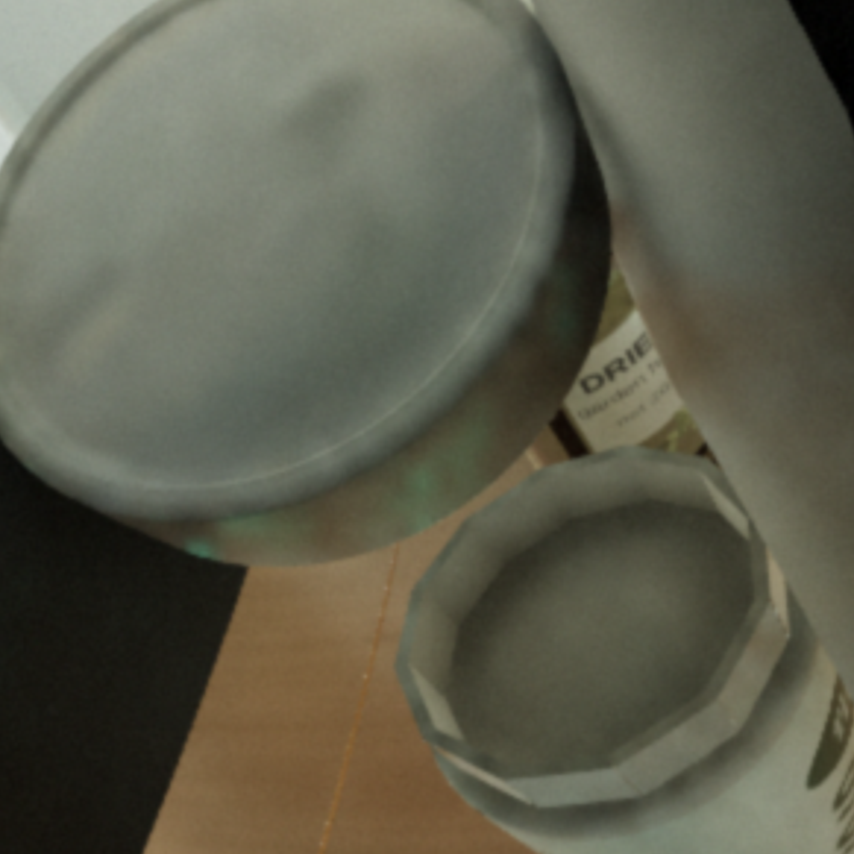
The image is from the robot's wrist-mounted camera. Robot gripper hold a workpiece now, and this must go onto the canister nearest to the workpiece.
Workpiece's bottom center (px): (308, 272)
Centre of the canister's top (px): (575, 600)
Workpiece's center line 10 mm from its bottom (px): (241, 197)
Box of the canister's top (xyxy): [397, 446, 770, 779]
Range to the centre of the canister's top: 9.2 cm
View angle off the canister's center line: 37.0°
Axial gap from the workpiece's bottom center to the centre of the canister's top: 42.6 mm
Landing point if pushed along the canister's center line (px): (547, 586)
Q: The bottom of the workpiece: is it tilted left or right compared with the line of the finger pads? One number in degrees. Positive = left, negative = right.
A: +0.8
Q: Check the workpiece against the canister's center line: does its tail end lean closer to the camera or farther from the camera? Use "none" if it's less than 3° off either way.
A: Closer
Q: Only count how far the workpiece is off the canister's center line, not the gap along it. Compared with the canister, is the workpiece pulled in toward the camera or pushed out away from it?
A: Pushed out
